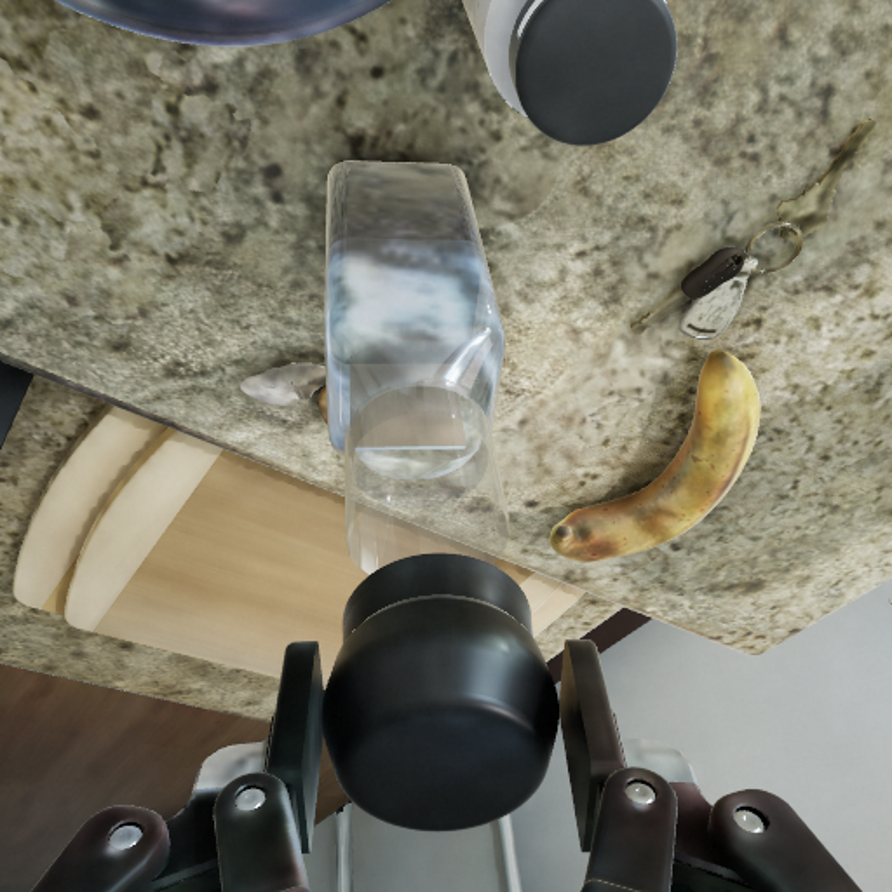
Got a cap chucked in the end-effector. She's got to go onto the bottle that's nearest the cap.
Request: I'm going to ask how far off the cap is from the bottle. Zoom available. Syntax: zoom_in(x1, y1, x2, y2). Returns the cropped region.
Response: zoom_in(160, 380, 600, 820)
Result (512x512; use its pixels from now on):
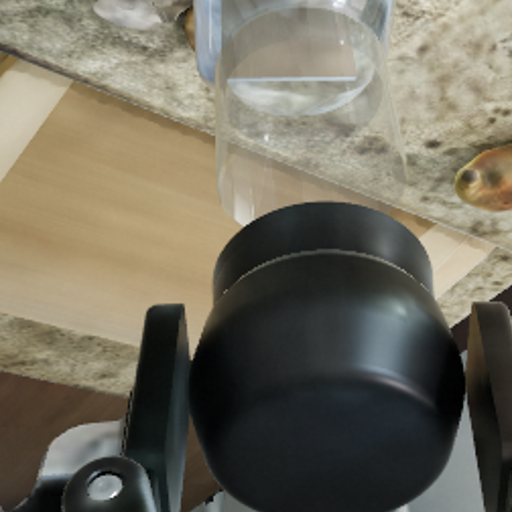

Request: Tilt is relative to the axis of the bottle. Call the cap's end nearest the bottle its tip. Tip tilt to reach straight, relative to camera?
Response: 12.8° toward the camera.

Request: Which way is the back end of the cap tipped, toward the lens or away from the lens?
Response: Toward the lens

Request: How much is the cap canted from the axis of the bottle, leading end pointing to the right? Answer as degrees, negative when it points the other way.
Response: 2.8

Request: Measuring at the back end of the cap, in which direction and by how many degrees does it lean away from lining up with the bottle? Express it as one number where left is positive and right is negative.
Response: +2.8°

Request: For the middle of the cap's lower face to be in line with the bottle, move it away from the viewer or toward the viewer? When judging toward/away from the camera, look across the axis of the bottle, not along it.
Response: Toward

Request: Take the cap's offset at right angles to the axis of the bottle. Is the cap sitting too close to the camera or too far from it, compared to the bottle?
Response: Too far

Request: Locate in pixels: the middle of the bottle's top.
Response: (313, 190)

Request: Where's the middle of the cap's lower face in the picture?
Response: (323, 285)

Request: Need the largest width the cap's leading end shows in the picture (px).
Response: 221 px

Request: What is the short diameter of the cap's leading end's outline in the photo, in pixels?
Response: 159 px

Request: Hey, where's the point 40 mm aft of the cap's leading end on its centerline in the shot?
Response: (329, 446)

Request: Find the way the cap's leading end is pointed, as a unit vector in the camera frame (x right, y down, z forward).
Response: [-0.04, -0.53, 0.85]

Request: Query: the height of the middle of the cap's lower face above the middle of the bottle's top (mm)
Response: 21.9 mm

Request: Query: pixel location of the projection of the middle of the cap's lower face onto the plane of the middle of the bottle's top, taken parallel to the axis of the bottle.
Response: (314, 204)
